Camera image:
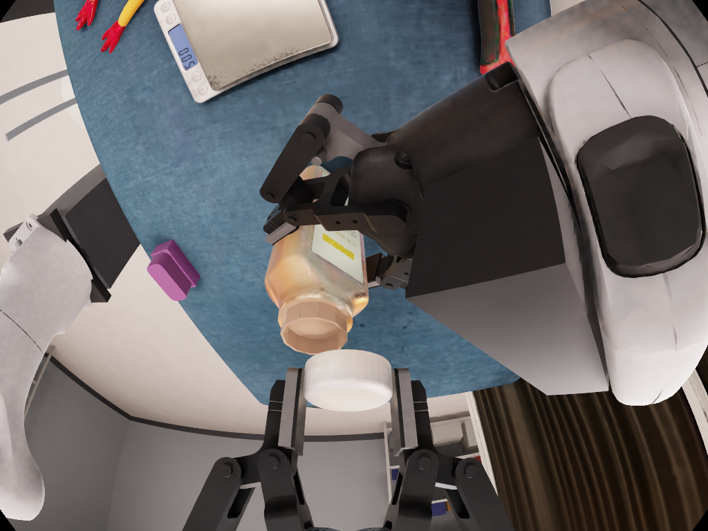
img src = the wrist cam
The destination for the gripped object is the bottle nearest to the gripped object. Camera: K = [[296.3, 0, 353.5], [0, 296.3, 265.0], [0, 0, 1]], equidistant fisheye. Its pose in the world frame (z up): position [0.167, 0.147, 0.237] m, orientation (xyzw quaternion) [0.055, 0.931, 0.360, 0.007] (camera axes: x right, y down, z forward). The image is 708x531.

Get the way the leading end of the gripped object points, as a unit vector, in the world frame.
[-0.02, -0.04, -1.00]

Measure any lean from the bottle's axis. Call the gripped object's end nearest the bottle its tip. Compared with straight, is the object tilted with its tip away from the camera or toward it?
It's tilted with its tip toward the camera.

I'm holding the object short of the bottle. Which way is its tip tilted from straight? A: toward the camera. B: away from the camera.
A

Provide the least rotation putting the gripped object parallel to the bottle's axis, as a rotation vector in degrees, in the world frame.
[2, -1, 0]

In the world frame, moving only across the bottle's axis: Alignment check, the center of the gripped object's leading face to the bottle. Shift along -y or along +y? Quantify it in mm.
+y, 1.1 mm

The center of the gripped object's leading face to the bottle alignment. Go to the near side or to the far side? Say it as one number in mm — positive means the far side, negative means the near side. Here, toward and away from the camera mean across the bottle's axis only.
4.3

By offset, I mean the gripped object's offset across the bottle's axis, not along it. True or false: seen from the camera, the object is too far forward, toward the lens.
True
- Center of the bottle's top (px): (313, 338)
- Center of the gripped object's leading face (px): (347, 369)
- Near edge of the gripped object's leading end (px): (350, 348)
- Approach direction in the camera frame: [-0.03, -0.67, 0.74]
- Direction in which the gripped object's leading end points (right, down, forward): [-0.01, -0.70, 0.71]
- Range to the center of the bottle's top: 15.7 cm
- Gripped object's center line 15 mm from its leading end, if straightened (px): (348, 397)
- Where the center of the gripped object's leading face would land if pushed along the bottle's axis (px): (347, 334)
